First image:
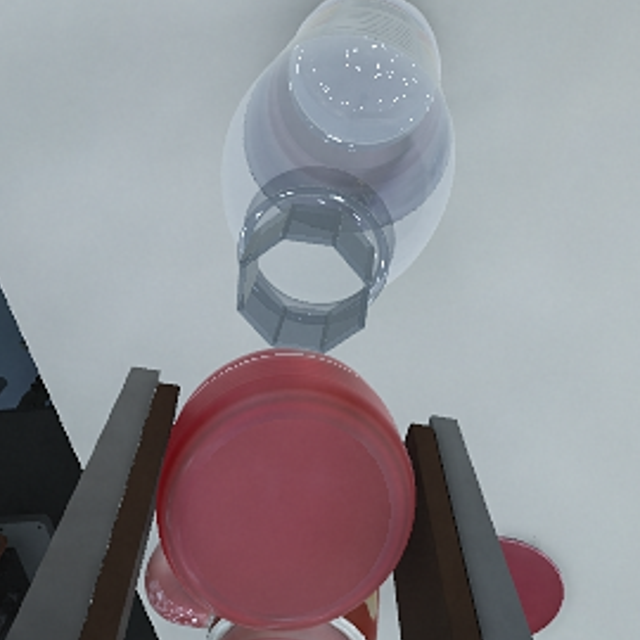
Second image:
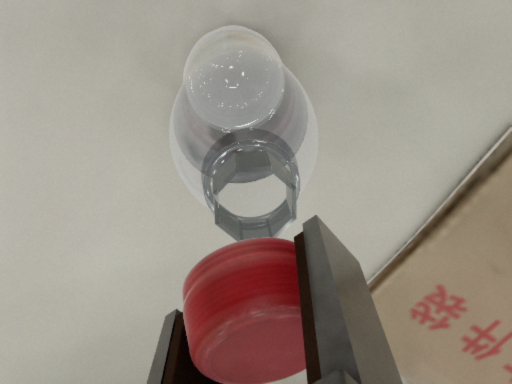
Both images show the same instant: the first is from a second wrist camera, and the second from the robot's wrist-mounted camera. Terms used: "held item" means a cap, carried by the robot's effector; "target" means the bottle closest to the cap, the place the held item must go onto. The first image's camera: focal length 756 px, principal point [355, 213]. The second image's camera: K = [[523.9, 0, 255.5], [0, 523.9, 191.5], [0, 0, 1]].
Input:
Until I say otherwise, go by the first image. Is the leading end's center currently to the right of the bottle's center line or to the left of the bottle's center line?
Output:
right

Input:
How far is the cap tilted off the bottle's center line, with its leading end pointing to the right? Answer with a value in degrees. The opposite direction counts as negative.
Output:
-7

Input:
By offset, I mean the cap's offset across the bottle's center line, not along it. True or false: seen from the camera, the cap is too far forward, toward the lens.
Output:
False

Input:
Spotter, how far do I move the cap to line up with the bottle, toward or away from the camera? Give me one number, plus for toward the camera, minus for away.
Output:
+2.0 mm

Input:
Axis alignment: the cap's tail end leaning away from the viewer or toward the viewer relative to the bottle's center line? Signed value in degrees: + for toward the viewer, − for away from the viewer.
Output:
21

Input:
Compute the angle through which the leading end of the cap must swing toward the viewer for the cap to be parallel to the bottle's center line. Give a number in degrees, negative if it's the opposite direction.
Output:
21
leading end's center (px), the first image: [283, 456]
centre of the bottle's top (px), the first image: [302, 295]
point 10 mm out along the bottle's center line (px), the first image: [295, 323]
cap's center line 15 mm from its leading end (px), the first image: [288, 505]
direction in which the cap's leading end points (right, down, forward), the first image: [-0.14, -0.08, 0.99]
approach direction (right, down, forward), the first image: [0.07, -0.39, 0.92]
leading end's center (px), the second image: [251, 282]
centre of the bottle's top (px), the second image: [255, 205]
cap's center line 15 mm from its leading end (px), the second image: [264, 340]
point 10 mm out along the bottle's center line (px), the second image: [257, 220]
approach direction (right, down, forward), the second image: [-0.07, -0.39, 0.92]
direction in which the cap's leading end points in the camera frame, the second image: [-0.20, -0.68, 0.70]
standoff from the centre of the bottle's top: 41.3 mm
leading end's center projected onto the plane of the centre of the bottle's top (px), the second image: [242, 208]
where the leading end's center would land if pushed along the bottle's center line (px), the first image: [317, 308]
